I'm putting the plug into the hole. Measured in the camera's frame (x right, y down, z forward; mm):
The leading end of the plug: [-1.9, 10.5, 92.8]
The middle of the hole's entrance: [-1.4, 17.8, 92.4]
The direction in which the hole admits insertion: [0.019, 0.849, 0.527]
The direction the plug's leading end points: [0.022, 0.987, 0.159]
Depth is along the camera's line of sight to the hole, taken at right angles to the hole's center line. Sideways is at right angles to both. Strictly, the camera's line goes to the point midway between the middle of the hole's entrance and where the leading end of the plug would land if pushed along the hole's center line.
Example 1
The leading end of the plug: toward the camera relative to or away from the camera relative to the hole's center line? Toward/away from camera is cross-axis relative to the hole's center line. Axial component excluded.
Away

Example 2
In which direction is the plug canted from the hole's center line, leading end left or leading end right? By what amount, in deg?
Left, 0.7 deg

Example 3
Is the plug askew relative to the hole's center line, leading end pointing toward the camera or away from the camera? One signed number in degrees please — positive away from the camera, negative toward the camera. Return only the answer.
-22.7
